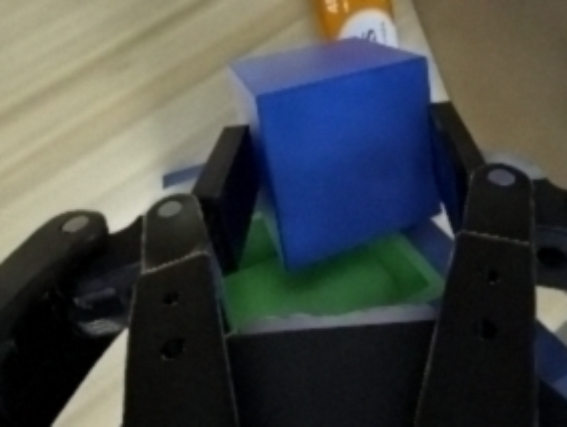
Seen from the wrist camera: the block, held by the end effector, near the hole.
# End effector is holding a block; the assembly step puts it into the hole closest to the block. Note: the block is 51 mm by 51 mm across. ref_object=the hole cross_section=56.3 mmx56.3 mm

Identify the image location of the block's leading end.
(338, 202)
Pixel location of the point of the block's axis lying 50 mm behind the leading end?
(317, 62)
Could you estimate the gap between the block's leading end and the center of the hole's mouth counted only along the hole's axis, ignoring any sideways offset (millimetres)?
8 mm
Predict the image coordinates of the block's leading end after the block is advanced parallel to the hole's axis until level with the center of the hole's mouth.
(340, 221)
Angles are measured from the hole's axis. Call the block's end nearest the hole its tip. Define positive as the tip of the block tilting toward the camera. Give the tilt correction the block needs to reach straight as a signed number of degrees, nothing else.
-4
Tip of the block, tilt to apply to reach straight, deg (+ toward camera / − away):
-4°
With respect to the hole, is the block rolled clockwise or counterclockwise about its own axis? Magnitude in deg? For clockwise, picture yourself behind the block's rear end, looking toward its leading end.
clockwise, 1°
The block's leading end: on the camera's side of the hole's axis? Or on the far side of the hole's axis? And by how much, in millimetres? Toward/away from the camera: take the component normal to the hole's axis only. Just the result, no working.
far side, 15 mm
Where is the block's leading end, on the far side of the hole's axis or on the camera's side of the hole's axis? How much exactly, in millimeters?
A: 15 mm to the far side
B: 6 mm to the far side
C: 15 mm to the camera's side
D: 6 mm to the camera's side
A
